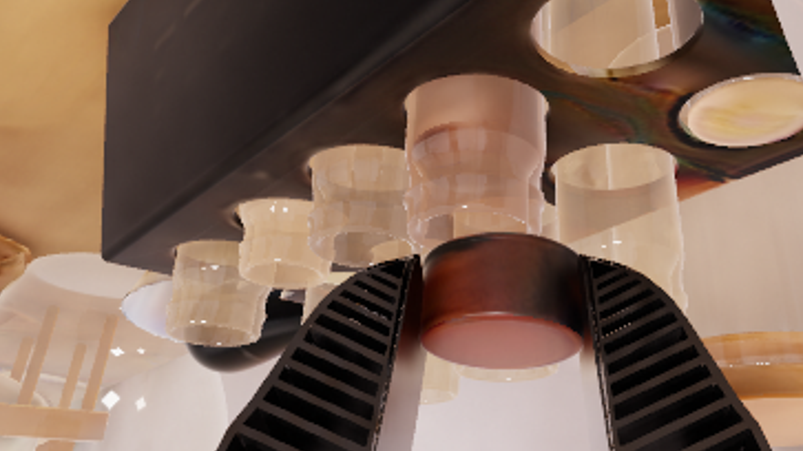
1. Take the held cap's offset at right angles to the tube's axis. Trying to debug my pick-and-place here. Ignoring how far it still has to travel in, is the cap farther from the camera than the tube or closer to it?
Farther
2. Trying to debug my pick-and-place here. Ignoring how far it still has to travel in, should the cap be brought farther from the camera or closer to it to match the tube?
Closer
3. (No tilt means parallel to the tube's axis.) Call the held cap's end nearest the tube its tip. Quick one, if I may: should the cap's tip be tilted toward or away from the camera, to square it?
Toward
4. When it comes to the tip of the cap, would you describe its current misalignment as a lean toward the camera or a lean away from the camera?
Away
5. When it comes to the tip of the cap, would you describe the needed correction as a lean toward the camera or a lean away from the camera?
Toward
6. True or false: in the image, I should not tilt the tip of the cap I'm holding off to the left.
False
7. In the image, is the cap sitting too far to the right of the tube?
Yes
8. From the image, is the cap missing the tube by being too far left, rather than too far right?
No
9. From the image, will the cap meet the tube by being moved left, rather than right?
Yes
